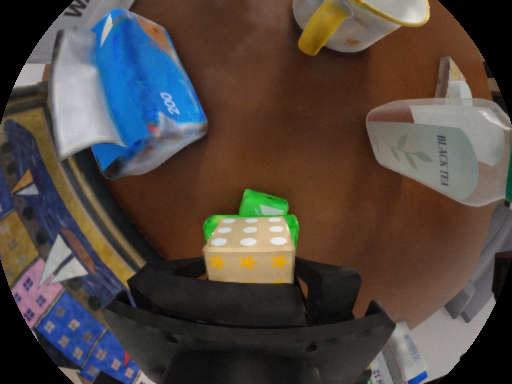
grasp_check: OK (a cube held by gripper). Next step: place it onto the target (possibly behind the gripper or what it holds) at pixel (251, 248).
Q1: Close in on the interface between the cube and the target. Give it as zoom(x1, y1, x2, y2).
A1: zoom(140, 170, 340, 370)
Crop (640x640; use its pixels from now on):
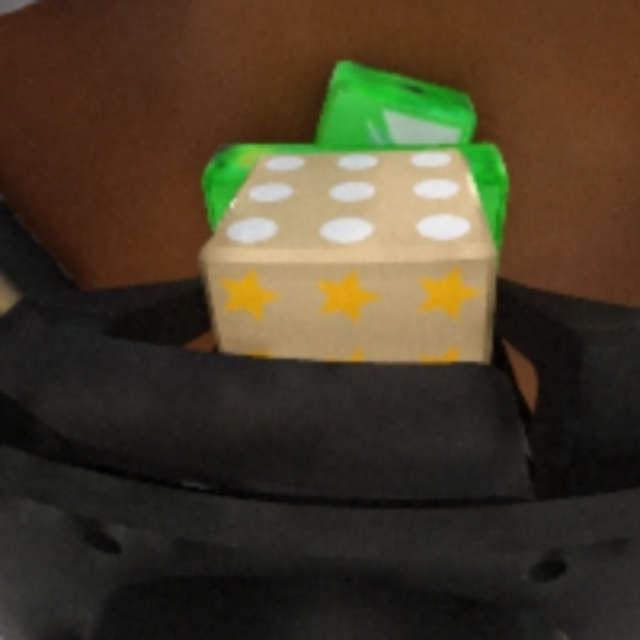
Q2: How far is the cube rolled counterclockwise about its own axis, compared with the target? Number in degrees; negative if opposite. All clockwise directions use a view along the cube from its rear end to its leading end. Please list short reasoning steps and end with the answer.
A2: Across its leading end, its midline runs from (269, 242) to (461, 238)
Matched to the target, that would run from (269, 239) to (461, 240)
So it's rolled about 2° counterclockwise
=> +2
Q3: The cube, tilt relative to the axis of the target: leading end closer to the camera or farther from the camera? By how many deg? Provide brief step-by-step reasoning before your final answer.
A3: If it were straight, the cube would be seen about 37° from end-on
It's seen about 29° from end-on
Its rear end leans 37 - 29 = 8° closer to the camera, so its leading end points farther from the camera
=> 8 degrees farther
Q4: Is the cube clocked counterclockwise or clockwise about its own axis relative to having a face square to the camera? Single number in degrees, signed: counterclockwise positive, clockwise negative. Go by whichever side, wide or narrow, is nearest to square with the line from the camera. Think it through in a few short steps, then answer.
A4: Across its leading end, its midline runs from (269, 242) to (461, 238)
Square to the camera, that would run from (268, 231) to (460, 249)
So it's rolled about 8° counterclockwise
=> +8
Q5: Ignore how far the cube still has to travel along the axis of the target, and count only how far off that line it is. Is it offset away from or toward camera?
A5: Toward
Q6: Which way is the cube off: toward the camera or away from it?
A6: Toward the camera, 8.1 mm.
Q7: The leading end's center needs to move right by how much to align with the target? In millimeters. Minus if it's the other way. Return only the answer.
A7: -2.3
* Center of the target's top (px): (355, 252)
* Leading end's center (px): (364, 241)
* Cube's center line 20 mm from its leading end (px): (360, 280)
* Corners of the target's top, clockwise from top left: (203, 180), (507, 180), (491, 308), (227, 305)
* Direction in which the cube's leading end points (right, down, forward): [0.04, -0.20, 0.98]
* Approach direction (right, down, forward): [0.03, -0.34, 0.94]
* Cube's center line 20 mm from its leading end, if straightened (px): (361, 290)
